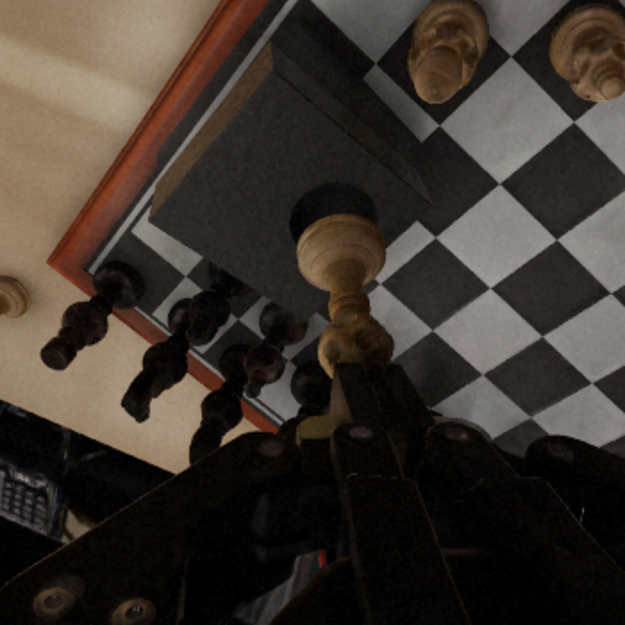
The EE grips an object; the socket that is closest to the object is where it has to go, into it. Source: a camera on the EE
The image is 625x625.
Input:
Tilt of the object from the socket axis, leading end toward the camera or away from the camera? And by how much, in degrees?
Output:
toward, 8.7 degrees

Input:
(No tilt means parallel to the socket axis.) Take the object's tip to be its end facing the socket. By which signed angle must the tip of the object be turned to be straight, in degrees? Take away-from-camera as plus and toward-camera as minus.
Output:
+8.7°

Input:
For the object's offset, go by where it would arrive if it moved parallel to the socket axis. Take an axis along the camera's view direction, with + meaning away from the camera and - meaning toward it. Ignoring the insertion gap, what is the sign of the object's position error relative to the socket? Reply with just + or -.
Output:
-

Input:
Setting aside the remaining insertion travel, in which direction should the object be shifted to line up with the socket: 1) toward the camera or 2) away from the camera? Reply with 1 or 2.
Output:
2

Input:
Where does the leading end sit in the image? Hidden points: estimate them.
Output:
(340, 246)

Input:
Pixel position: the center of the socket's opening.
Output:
(333, 222)

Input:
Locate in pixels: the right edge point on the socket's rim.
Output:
(377, 212)

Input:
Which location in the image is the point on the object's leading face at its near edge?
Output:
(332, 213)

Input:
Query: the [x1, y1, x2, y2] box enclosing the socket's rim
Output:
[289, 182, 377, 259]

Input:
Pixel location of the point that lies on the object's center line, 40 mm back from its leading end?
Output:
(354, 340)

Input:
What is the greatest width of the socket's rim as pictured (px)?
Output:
89 px

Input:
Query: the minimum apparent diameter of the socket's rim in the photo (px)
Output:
75 px

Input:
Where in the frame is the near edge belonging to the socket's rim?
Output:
(325, 183)

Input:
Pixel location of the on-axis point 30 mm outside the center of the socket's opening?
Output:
(343, 267)

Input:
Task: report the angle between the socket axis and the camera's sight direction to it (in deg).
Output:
31.8 degrees

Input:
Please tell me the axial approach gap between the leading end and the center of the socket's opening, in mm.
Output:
36 mm

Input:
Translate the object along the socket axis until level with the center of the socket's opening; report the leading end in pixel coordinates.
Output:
(328, 192)

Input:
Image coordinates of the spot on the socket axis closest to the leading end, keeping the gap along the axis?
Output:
(345, 278)
